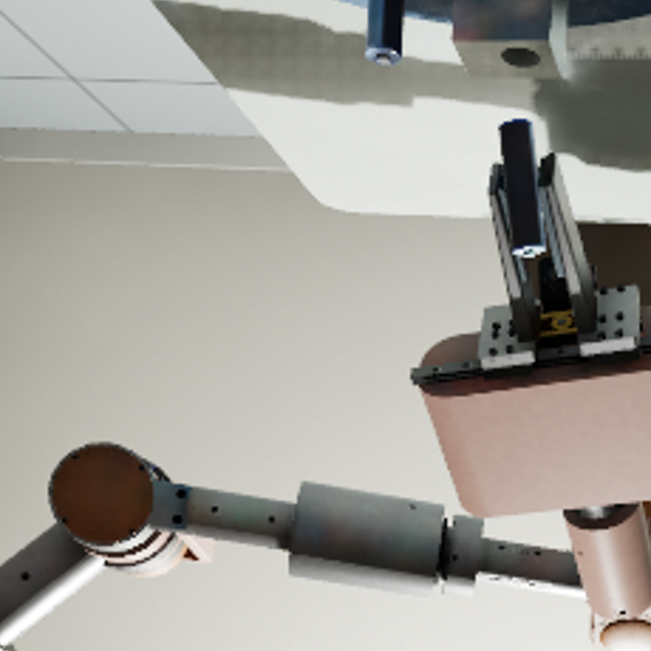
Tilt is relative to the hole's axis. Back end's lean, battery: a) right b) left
a
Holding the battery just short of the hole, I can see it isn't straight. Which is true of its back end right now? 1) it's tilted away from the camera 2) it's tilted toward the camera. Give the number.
1
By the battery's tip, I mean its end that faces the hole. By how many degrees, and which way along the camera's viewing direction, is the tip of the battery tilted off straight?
6° toward the camera
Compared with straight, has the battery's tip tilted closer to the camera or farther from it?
Closer to the camera.
